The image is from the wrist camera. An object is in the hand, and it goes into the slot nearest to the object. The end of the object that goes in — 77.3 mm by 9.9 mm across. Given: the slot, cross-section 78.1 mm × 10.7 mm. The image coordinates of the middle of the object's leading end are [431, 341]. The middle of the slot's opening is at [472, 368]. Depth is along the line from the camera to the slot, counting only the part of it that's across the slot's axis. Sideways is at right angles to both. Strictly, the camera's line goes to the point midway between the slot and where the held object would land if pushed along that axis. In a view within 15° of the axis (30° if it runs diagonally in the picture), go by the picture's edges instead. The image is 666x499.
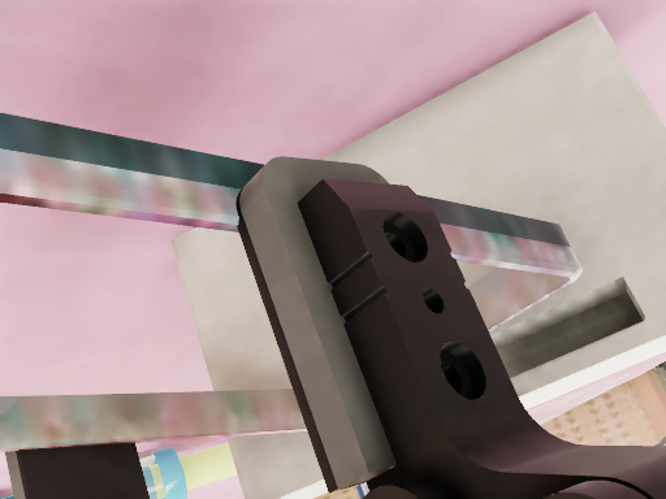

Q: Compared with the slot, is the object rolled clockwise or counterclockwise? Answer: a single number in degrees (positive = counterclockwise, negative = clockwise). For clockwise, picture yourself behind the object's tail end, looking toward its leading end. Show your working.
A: Across its leading end, its midline runs from [424, 320] to [439, 363]
Matched to the slot, that would run from [423, 320] to [439, 363]
So it's rolled about 1° clockwise
Answer: -1
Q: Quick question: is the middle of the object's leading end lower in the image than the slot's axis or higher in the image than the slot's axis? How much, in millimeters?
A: 1.2 mm higher
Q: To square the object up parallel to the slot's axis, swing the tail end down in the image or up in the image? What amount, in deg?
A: 16 degrees up
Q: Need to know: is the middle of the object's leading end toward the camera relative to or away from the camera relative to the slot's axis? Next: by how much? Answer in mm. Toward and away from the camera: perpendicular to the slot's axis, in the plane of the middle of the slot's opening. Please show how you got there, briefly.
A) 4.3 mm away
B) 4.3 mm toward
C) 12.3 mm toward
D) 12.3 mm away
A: Leading end at [431, 341], slot at [472, 368]
Gap along the axis ≈ 22.7 mm
Pushed straight in, it lands at [458, 355]
Its miss has a component of 18.5 px away from the camera
Scale that way ≈ 4.26 px/mm
Offset = 18.5 / 4.26 = 4.3 mm
Answer: A
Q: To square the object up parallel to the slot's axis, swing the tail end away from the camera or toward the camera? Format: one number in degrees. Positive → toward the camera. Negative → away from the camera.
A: 21
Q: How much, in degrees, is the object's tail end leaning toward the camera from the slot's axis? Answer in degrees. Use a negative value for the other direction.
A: -21
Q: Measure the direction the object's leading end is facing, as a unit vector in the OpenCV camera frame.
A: [0.74, 0.11, 0.66]
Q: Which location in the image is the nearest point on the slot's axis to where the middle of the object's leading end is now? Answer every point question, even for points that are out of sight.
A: [447, 356]
